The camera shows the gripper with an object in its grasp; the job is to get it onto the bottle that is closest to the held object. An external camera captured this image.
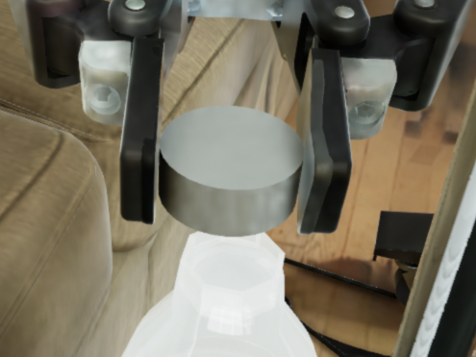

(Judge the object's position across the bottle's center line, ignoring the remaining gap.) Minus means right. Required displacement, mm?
-3 mm
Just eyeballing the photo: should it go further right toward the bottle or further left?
It should go further right.
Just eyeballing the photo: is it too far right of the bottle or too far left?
It's too far left.
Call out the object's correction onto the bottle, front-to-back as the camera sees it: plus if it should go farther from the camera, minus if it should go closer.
+1 mm
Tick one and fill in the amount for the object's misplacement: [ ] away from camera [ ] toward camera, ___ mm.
Toward camera, 1 mm
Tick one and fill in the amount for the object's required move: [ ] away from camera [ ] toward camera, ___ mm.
Away from camera, 1 mm
